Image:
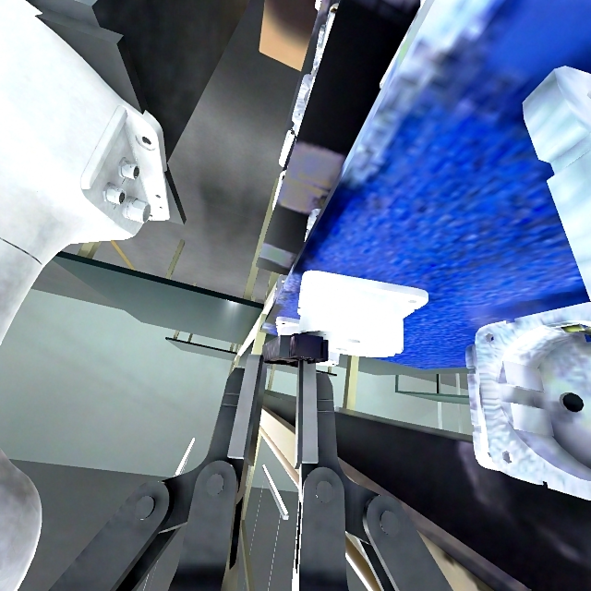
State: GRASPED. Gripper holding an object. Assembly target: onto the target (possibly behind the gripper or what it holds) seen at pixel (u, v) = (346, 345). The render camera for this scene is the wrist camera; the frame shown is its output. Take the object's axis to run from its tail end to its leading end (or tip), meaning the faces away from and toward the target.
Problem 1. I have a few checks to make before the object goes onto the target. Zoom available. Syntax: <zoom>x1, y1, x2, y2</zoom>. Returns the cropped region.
<zoom>160, 90, 490, 420</zoom>
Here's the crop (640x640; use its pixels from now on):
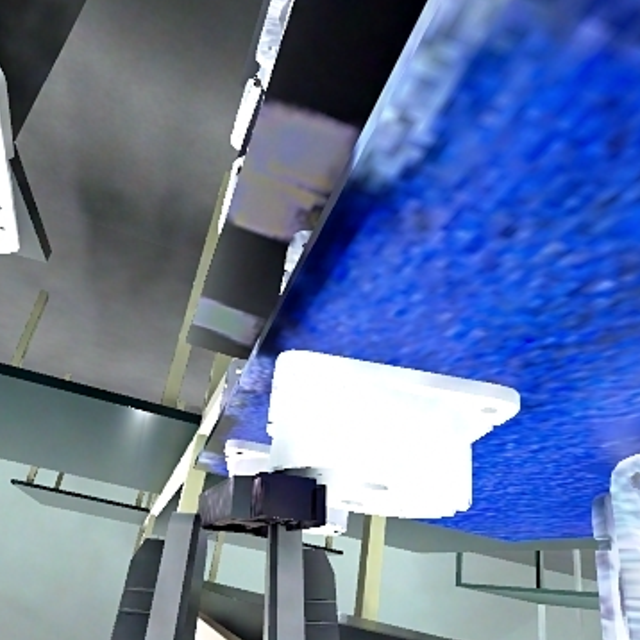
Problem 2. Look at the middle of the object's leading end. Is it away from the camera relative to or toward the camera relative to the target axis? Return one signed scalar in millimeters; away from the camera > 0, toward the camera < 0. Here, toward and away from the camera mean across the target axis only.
-4.6
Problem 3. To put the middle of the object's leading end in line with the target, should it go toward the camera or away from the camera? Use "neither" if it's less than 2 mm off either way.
away
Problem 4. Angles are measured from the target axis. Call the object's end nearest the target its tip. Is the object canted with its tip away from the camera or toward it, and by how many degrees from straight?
Tip toward the camera, 2°
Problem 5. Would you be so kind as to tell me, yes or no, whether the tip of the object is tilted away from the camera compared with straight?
No
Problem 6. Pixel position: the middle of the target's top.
(362, 495)
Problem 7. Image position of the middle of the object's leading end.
(259, 489)
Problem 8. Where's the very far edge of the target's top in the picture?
(351, 511)
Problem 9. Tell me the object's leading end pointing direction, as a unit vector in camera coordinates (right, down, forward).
[0.05, -0.94, 0.35]
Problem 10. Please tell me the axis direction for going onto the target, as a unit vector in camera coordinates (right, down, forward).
[0.18, -0.91, 0.36]
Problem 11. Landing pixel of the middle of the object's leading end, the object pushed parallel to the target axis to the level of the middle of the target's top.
(261, 474)
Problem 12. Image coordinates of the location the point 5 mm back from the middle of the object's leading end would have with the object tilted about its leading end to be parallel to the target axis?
(254, 514)
